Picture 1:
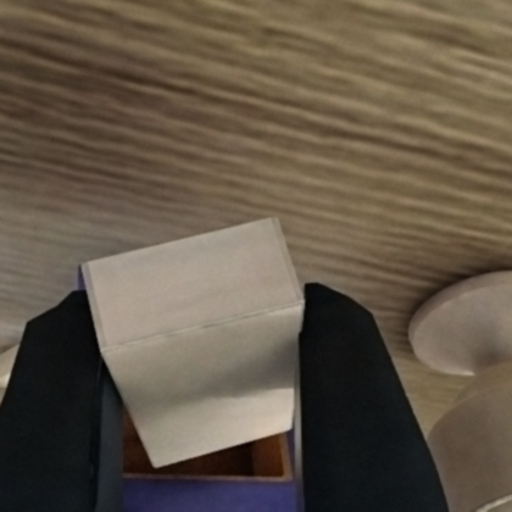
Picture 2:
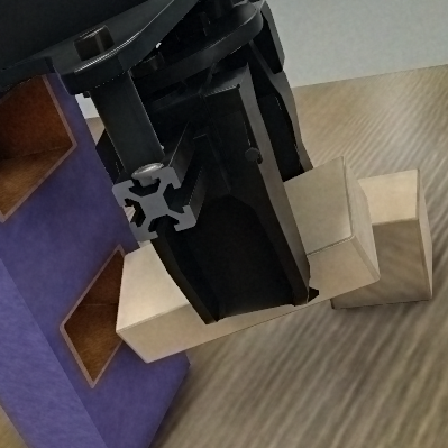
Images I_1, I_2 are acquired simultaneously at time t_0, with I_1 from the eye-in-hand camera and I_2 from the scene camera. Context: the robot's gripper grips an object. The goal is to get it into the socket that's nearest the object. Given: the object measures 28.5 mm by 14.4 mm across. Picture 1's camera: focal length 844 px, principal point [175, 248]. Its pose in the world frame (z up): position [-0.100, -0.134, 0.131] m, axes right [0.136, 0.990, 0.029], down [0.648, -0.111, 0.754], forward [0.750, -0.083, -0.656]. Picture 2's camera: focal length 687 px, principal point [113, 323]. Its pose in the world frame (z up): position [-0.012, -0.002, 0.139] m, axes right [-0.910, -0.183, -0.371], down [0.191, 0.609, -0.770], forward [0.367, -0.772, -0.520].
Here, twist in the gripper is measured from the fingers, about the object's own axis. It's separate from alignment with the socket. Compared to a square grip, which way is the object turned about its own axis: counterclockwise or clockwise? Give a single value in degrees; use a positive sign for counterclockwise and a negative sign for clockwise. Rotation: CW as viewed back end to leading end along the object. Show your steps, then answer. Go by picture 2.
Across its leading end, its midline runs from [118, 291] to [149, 323]
Square in the fingers, that would run from [119, 287] to [148, 328]
So it's rolled about 14° counterclockwise
Answer: 14
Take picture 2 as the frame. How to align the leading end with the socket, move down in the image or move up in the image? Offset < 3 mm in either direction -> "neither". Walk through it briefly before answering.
Leading end at [134, 308], socket at [107, 313]
Gap along the axis ≈ 10.2 mm
Pushed straight in, it lands at [102, 309]
Its miss has a component of 4.3 px up in the image
Scale that way ≈ 3.68 px/mm
Offset = 4.3 / 3.68 = 1.2 mm
Answer: neither
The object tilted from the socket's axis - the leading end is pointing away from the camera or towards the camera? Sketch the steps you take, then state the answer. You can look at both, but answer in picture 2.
If it were straight, the object would be seen about 58° from end-on
It's seen about 62° from end-on
Its back end leans 62 - 58 = 4° away from the camera, so its leading end points towards the camera
Answer: Towards
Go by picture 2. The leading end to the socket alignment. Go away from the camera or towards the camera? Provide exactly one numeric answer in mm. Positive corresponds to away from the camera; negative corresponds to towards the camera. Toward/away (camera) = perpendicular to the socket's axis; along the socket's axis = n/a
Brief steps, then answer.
Picture 2: leading end at [134, 308], socket at [107, 313]
Picture 1: leading end at [212, 416], socket at [199, 431]
Let g be the gap along the axis, d the offset away from picture 2's camera, and s the offset downward in picture 2
s ≈ -1.2 mm
In picture 2 it looks 7.2 mm out along the axis: 0.82 g + 0.57 d = 7.2
In picture 1 it looks 1.6 mm across the axis (right is positive): -0.94 d + 0.33 s = 1.6
Solving: g = 10.3 mm, d = -2.1 mm
Answer: 2.1
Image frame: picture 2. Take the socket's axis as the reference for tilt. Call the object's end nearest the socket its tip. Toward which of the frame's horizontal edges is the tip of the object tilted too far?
Toward the bottom edge
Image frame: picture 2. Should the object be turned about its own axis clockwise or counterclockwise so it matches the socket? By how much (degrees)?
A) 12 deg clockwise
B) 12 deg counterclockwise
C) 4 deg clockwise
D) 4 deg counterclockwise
A
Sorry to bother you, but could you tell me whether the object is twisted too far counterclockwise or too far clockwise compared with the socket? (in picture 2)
Counterclockwise
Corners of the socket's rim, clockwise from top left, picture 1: [118, 387], [273, 393], [284, 477], [117, 473]
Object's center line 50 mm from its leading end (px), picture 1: [196, 312]
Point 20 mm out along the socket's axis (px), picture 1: [215, 379]
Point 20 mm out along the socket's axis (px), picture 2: [171, 311]
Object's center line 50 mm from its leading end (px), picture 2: [316, 233]
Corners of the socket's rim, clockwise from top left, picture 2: [119, 247], [143, 303], [93, 383], [63, 325]
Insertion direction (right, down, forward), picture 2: [-0.83, 0.02, 0.56]
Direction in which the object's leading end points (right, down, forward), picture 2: [-0.80, 0.32, 0.50]
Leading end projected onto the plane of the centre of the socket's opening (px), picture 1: [204, 441]
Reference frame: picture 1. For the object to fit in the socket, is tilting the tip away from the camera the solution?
No
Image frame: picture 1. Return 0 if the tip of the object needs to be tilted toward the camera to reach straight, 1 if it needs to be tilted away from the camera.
0
